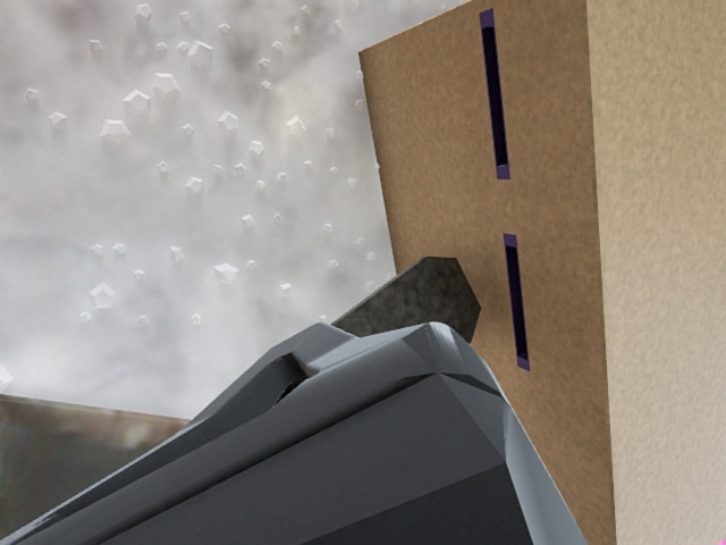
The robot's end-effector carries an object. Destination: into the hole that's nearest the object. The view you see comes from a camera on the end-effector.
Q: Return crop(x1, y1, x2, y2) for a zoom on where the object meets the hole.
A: crop(340, 140, 640, 440)
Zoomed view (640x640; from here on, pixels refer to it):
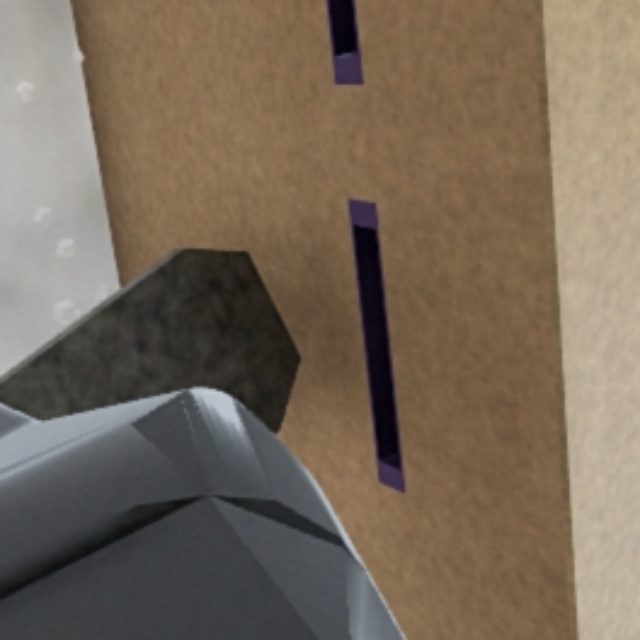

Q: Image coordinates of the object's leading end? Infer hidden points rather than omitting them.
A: (269, 305)

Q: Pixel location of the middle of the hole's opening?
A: (377, 350)

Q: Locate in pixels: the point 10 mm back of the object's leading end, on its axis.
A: (218, 350)

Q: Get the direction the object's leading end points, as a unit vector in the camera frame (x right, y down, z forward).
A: [0.72, -0.54, 0.44]

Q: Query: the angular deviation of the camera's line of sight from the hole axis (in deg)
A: 53

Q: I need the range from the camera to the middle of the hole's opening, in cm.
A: 13.9 cm

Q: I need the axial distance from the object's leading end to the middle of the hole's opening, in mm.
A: 5.8

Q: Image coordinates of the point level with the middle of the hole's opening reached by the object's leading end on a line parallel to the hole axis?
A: (305, 292)

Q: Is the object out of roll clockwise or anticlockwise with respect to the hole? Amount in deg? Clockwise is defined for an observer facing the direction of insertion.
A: 9 degrees anticlockwise

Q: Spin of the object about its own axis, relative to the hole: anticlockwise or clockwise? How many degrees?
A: 9 degrees anticlockwise

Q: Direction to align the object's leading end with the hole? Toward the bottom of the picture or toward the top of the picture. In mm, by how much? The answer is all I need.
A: 9.8 mm down

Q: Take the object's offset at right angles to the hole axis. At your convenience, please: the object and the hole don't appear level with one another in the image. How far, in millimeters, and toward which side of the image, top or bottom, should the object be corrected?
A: Toward the bottom, 9.8 mm

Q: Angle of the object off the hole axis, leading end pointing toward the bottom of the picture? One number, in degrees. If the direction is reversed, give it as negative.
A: -18

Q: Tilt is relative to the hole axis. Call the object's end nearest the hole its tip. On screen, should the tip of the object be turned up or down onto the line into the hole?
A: down

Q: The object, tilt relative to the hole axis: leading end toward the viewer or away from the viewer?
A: Away

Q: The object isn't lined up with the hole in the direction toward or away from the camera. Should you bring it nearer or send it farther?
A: Nearer

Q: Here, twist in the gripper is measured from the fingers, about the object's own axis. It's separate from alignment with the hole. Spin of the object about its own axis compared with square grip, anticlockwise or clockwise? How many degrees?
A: 1 degree anticlockwise
